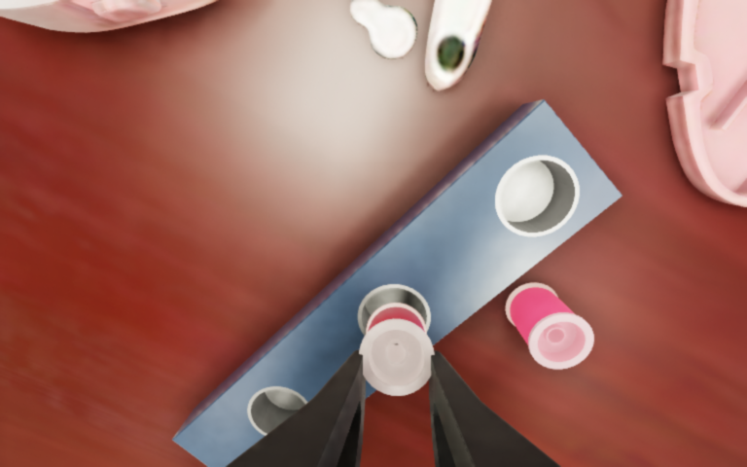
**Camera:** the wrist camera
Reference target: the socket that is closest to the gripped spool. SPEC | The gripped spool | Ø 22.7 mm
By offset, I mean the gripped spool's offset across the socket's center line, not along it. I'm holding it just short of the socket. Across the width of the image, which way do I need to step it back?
To the left.
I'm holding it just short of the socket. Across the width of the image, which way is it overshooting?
To the right.
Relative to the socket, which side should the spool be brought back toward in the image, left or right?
Left
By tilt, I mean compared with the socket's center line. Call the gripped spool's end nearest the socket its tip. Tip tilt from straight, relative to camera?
17° away from the camera.
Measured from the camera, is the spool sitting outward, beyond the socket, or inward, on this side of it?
Outward
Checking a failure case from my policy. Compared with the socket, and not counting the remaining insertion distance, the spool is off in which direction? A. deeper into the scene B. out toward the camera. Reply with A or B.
A
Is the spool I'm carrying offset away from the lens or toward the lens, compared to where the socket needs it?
It's offset away from the lens.
